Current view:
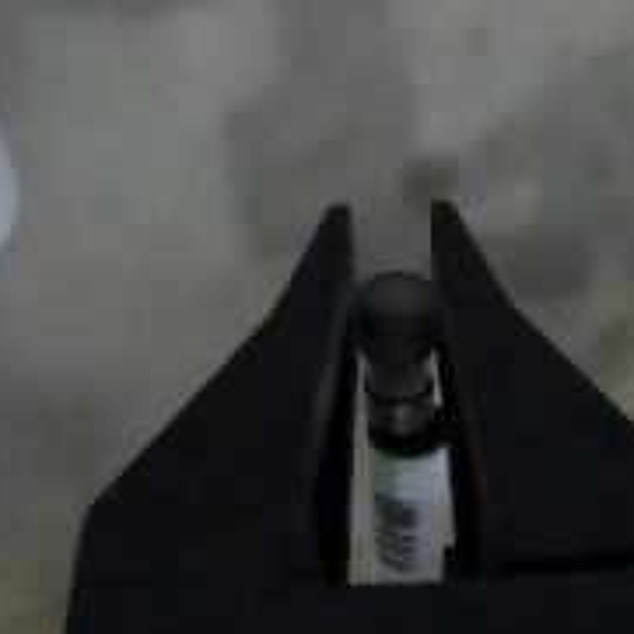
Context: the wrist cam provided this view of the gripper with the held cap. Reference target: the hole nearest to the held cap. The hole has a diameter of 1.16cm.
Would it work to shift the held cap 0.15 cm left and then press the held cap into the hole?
Not yet. That move goes the wrong way. Tilt the held cap's back end 8.9° to the near side, pivoting on its leading end. Move the held cap 0.15 cm right. Then slide it straight in.
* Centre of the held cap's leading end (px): (399, 410)
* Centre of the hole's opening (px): (408, 426)
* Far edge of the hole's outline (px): (408, 399)
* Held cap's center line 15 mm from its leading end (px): (397, 340)
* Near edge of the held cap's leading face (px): (399, 433)
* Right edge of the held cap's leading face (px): (434, 410)
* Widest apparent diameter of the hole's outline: 71 px
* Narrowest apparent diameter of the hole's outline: 54 px
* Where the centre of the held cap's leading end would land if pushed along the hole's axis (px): (399, 428)
